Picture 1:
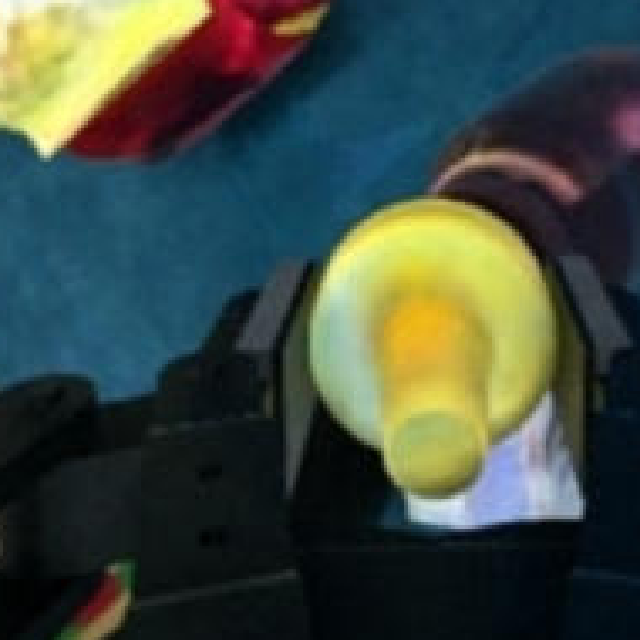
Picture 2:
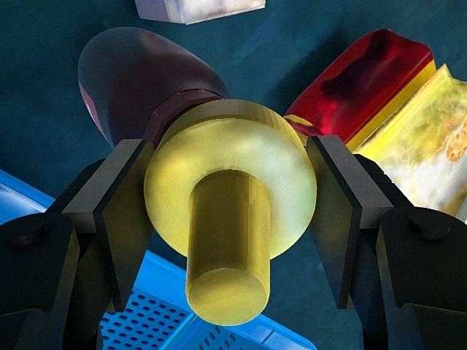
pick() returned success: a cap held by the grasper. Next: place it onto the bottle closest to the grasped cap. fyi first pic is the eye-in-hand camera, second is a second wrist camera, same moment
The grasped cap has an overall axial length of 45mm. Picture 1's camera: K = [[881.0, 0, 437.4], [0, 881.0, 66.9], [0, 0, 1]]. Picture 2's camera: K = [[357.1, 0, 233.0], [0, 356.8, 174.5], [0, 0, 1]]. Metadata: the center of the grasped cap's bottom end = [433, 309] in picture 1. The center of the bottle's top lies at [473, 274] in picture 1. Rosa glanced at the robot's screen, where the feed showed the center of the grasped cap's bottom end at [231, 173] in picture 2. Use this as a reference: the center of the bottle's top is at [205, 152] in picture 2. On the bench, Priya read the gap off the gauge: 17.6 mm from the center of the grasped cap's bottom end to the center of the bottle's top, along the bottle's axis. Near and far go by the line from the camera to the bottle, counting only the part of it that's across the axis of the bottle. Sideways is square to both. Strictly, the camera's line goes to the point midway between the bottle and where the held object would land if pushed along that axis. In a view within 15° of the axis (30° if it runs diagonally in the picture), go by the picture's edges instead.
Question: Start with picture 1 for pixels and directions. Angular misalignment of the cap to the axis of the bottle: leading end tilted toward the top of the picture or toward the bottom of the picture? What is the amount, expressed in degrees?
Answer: 18 degrees up
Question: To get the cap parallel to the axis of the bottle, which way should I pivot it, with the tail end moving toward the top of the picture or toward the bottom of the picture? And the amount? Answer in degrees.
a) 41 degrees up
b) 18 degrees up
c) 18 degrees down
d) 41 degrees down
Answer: b
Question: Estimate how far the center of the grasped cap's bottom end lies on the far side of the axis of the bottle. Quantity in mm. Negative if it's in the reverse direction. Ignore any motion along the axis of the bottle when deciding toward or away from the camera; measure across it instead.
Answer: 0
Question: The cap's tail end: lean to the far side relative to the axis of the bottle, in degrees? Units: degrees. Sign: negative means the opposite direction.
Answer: -19
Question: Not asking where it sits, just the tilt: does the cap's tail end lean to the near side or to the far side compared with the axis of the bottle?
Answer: near side
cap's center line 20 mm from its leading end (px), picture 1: [434, 363]
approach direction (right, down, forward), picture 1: [0.42, -0.14, 0.90]
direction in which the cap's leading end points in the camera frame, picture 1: [-0.01, -0.14, 0.99]
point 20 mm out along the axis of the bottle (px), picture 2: [233, 177]
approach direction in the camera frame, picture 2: [-0.43, -0.38, 0.82]
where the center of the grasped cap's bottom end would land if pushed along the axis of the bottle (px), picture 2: [206, 151]
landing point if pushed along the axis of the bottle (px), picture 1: [471, 274]
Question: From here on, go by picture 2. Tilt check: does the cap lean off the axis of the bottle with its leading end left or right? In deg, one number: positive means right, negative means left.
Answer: 26
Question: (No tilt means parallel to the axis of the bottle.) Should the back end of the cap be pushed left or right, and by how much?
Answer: Right, 26°
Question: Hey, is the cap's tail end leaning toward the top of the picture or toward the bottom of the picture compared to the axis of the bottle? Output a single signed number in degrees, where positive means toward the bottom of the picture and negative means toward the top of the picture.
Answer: 1
